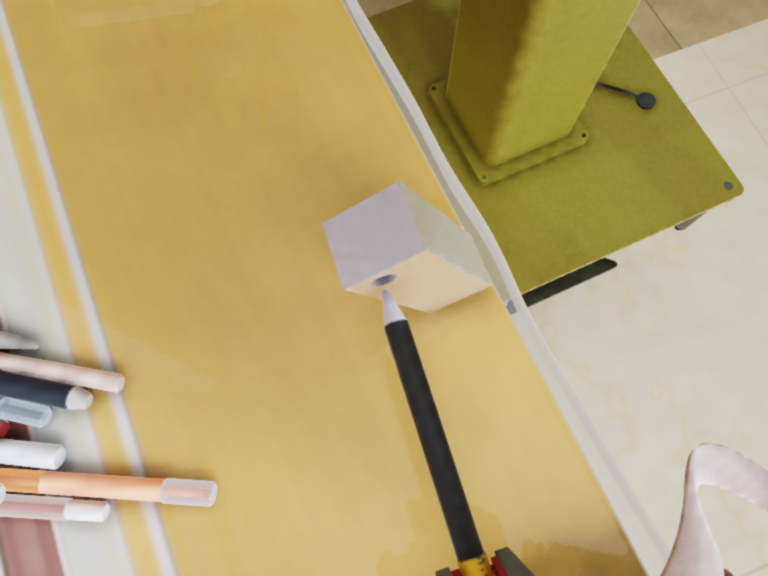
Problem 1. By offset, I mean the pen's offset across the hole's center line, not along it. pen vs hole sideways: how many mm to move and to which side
0.9 mm, right
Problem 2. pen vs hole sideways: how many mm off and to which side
0.9 mm, left
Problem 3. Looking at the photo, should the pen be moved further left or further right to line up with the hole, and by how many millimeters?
Further right, 0.9 mm
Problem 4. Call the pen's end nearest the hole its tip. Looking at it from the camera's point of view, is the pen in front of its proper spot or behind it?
behind
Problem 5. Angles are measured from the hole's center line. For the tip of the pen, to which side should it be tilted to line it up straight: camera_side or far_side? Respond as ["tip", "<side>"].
["tip", "far_side"]
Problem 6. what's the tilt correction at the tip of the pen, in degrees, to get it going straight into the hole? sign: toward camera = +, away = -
-2.2°
